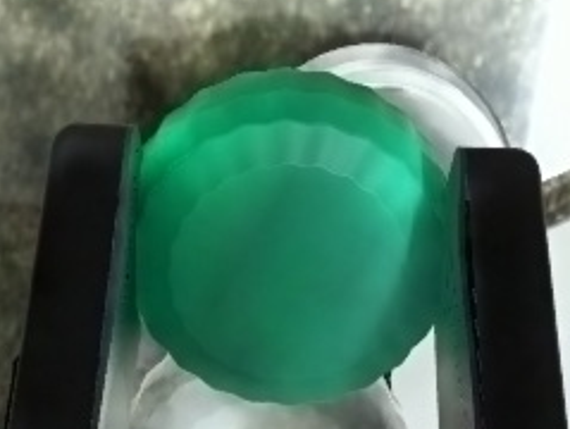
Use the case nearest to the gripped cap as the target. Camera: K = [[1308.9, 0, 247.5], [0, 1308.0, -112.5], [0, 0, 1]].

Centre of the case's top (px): (383, 199)
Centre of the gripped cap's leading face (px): (287, 219)
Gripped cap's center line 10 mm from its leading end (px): (289, 273)
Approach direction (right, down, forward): [0.01, 0.00, 1.00]
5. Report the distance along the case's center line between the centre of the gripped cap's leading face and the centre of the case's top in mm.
Unclear from nearly end-on: roughly 0 to 12 mm. A side view would help.
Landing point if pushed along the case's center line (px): (285, 201)
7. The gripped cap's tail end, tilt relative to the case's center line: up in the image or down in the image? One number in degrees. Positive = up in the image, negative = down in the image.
-14
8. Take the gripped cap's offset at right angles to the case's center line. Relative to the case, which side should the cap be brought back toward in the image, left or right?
Right
